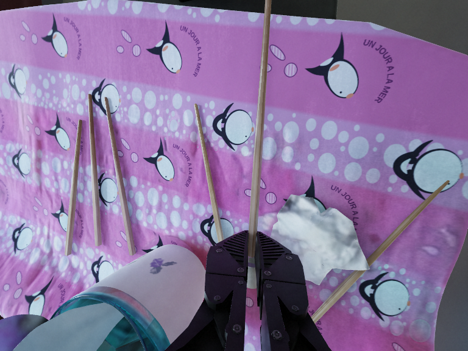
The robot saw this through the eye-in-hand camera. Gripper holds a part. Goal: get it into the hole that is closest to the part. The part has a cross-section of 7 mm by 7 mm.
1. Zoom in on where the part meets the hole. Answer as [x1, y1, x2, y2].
[210, 200, 310, 300]
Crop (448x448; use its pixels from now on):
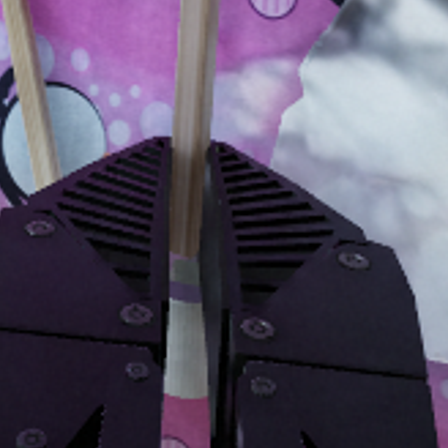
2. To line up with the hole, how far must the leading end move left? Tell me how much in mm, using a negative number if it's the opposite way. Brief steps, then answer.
Leading end at x=183, y=254, hole at x=189, y=272
Gap along the axis ≈ 2.9 mm
Pushed straight in, it lands at x=182, y=266
Its miss has a component of 6.9 px left
Scale that way ≈ 4.52 px/mm
Offset = 6.9 / 4.52 = 1.5 mm
Answer: -1.5
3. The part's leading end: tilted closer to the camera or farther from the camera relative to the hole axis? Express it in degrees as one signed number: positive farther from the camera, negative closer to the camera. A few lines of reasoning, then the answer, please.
If it were straight, the part would be seen about 57° from end-on
It's seen about 56° from end-on
Its tail end leans 57 - 56 = 1° closer to the camera, so its leading end points farther from the camera
Answer: 1
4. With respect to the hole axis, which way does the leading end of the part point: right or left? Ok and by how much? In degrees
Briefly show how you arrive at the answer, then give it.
Leading end at x=183, y=254
50 mm back along its center line: x=197, y=41
If it were straight, that would be at x=194, y=39
The difference has a component of 3.7 px right
At about 4.69 px/mm, that's 3.7 / 4.69 = 0.8 mm
Its tail end leans asin(0.8 / 50) = 1° that way, so its leading end points left
Answer: left, 1°
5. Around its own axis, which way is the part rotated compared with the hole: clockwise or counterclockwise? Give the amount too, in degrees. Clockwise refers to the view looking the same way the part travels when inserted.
Hard to tell from this view: probably between 38° clockwise and 5° clockwise. I'd look again from closer, or from another side.
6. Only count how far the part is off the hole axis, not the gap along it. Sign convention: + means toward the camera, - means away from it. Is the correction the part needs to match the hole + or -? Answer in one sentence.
The correction is +.
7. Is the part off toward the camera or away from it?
away
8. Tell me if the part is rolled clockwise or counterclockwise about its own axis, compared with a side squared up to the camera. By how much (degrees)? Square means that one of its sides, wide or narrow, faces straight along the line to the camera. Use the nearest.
Hard to tell from this view: probably between 37° clockwise and 4° clockwise. I'd look again from closer, or from another side.
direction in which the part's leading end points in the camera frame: [-0.05, 0.99, 0.15]
